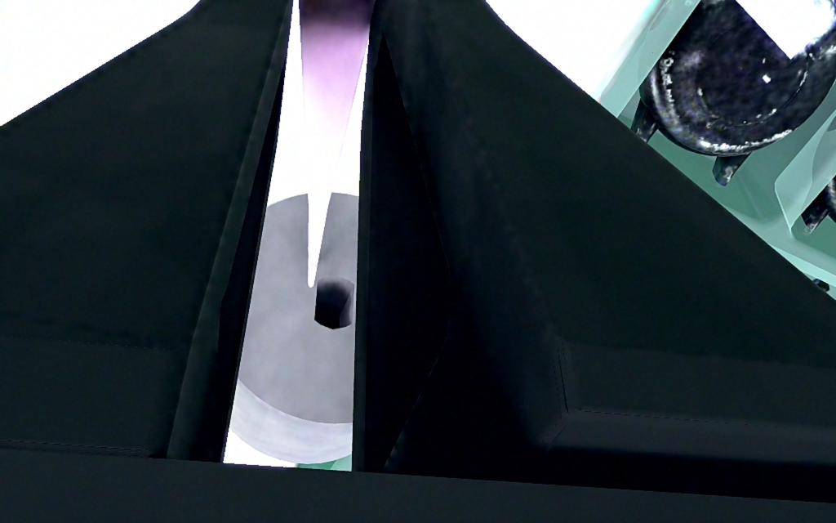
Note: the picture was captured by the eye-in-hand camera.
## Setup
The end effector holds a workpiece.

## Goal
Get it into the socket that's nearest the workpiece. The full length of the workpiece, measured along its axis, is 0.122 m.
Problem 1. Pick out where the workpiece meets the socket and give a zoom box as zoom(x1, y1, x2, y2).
zoom(230, 130, 450, 350)
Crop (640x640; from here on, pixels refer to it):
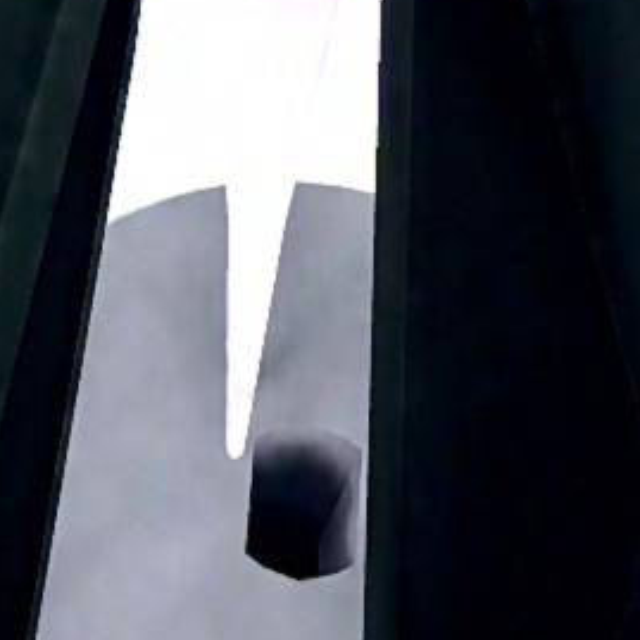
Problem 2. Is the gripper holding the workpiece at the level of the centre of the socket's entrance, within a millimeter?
Yes
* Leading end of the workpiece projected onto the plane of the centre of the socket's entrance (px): [235, 423]
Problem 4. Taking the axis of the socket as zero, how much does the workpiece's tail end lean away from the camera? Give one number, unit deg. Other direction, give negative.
11
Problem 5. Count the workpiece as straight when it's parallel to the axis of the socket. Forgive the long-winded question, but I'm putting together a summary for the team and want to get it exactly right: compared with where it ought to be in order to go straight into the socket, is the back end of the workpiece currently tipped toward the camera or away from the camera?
Away
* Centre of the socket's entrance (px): [304, 501]
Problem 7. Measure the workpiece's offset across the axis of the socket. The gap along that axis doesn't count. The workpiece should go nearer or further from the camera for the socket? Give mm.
Nearer, 3 mm.
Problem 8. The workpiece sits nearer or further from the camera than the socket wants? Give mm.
Further, 3 mm.
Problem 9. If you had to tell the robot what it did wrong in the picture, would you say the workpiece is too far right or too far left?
I'd say it's too far left.
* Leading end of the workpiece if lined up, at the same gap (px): [306, 497]
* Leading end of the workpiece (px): [237, 418]
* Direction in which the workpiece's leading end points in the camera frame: [-0.15, 0.57, 0.81]
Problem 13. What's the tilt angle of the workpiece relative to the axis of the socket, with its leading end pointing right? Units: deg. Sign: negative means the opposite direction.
8
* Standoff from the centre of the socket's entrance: 1 mm
